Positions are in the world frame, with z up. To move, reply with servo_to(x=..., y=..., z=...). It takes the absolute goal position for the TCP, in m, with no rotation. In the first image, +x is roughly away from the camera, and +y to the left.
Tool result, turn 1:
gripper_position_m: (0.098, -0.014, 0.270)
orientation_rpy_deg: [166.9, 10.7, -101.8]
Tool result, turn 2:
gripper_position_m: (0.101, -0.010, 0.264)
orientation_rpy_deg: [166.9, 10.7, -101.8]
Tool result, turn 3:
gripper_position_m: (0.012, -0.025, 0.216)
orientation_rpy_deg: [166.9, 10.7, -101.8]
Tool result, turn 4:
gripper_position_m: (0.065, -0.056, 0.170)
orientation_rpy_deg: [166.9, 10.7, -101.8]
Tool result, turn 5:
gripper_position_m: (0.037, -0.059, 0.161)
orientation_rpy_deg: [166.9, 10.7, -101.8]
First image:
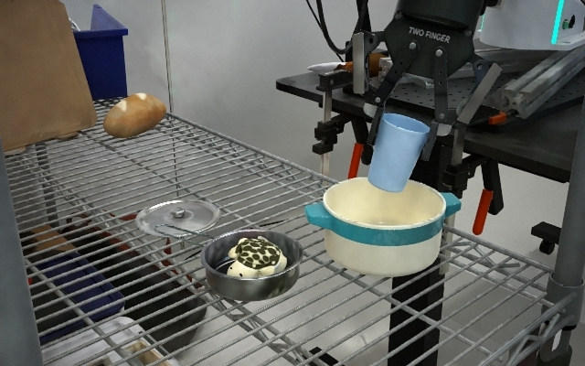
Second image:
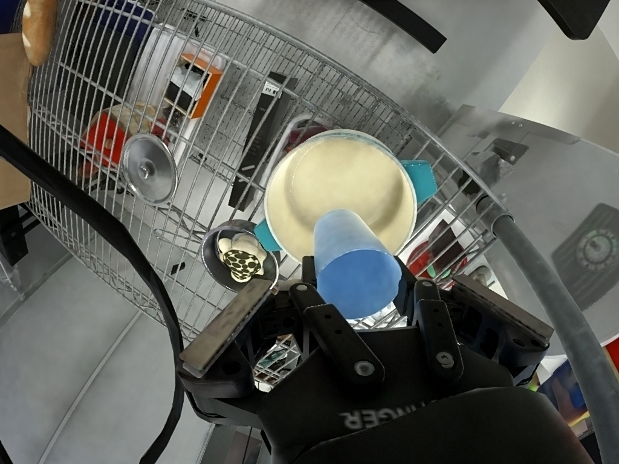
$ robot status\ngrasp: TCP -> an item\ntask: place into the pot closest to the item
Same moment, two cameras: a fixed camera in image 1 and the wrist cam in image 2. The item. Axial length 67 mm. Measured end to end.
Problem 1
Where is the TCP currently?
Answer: (0.037, -0.059, 0.161)
